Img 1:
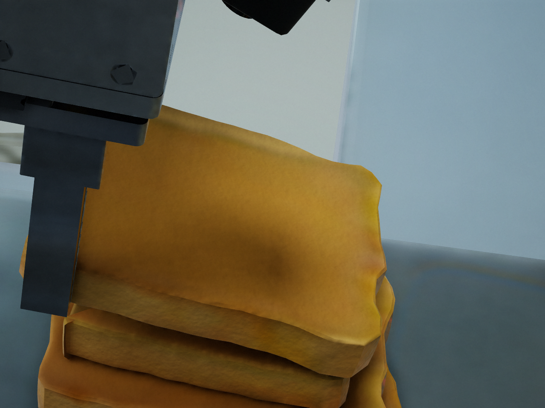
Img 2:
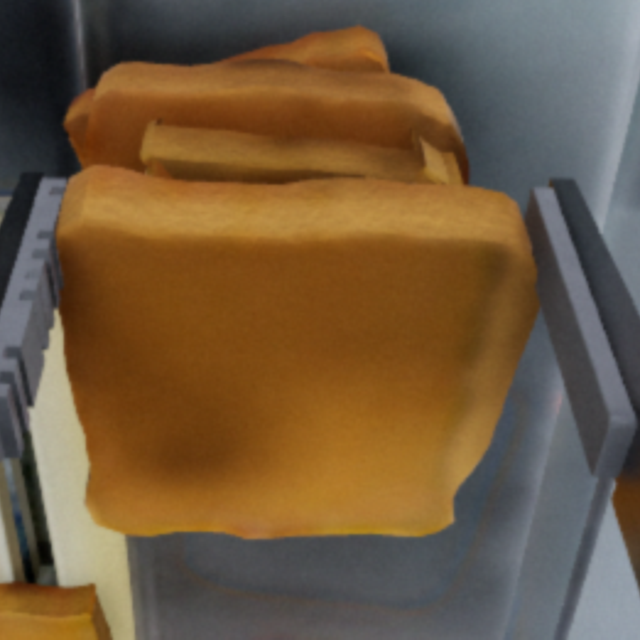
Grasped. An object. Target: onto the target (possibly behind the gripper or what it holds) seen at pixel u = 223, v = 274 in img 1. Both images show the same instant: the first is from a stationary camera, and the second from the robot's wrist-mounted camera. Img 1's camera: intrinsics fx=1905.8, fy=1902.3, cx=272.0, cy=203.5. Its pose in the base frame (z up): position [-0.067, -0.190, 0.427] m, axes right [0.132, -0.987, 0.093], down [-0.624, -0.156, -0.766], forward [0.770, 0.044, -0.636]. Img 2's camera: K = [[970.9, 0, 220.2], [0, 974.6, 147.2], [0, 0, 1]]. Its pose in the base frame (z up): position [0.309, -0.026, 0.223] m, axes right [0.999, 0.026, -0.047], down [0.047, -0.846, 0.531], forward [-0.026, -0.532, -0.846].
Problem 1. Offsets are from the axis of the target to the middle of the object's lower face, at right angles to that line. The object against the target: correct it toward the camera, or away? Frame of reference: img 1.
away

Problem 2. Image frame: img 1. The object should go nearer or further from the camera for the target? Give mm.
Further, 1 mm.

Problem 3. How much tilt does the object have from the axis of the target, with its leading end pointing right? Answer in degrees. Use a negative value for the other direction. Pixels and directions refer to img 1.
-9

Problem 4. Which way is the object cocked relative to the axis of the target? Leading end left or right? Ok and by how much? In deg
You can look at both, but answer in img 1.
Left, 9°

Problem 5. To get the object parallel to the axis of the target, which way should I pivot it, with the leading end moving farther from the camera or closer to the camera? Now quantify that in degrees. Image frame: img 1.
0°

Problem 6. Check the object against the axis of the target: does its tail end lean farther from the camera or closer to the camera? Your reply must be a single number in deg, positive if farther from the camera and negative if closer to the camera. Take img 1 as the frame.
0
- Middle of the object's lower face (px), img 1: (212, 246)
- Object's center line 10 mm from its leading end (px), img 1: (221, 219)
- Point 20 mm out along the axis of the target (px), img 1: (229, 219)
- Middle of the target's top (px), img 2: (288, 327)
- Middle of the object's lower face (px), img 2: (282, 352)
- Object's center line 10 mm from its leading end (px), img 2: (282, 398)
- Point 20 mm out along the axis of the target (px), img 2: (289, 404)
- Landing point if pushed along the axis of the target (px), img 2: (281, 312)
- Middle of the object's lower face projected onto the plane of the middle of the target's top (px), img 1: (209, 276)

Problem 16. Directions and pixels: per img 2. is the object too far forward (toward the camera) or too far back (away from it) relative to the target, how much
too far forward, 4 mm
